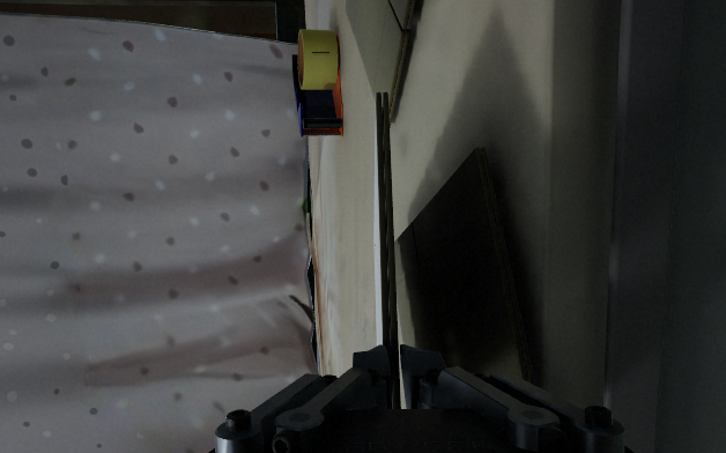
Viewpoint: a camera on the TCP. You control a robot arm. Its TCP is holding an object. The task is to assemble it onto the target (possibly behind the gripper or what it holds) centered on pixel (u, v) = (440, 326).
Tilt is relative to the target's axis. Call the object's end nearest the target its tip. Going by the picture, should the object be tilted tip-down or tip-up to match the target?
tip-up
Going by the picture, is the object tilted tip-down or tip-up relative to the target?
tip-down
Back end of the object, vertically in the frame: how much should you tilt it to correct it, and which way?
5°, down
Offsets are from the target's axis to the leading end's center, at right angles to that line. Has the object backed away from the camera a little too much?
No
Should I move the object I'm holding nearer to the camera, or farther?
I should move it farther.
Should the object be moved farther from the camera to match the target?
Yes
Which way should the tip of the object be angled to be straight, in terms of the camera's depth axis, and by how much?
Away from the camera, 12°
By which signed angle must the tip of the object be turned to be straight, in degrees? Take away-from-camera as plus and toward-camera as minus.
+12°
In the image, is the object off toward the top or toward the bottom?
Top
